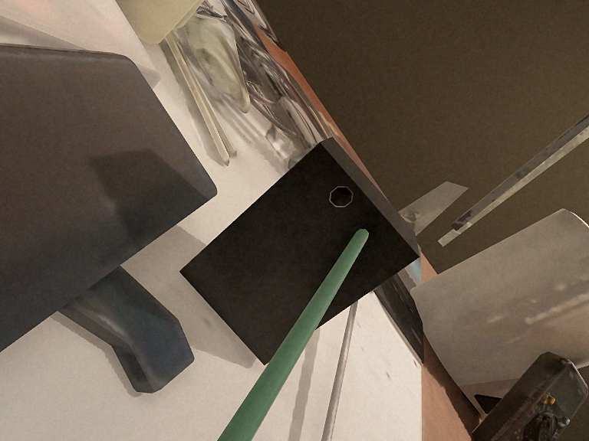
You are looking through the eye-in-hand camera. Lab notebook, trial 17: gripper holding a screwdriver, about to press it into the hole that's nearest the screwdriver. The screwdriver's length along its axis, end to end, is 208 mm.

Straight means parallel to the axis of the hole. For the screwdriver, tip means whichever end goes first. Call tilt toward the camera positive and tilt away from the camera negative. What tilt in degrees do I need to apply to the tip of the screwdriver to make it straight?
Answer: -10°
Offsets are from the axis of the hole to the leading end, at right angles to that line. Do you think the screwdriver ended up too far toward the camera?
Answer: No
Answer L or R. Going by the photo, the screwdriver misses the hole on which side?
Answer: R
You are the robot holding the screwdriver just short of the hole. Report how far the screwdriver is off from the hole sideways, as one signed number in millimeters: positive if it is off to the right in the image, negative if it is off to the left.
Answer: +12.5 mm
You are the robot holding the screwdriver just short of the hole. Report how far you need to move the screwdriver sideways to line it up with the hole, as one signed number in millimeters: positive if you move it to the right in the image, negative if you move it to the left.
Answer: -12.5 mm
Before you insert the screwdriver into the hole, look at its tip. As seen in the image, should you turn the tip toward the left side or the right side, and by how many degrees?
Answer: The left side, 7 degrees
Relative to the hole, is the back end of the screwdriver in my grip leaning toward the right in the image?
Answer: No
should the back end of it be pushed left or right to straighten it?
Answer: right
